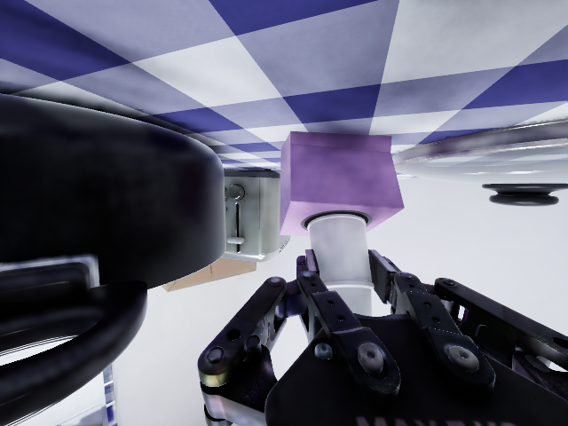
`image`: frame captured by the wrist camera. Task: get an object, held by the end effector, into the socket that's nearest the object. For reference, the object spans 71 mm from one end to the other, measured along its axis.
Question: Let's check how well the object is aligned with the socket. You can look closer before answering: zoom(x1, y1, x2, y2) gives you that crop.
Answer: zoom(240, 170, 410, 340)
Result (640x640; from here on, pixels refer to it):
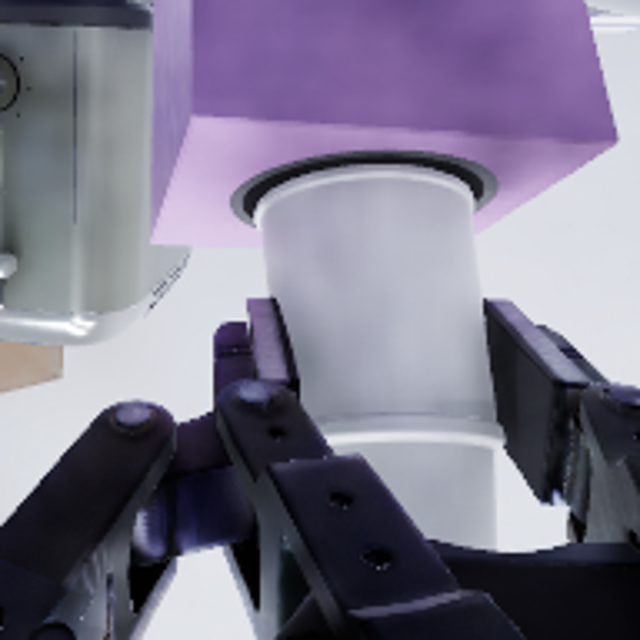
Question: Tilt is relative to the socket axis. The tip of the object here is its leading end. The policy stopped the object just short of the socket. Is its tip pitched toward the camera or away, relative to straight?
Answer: Its tip is pitched away from the camera.
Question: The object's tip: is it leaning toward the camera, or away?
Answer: away
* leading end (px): (361, 208)
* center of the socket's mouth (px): (359, 201)
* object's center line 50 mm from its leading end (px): (389, 454)
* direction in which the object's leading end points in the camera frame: [0.01, -0.89, 0.45]
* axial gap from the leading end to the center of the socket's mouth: 2.8 mm
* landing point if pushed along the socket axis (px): (360, 196)
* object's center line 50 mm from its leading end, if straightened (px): (385, 456)
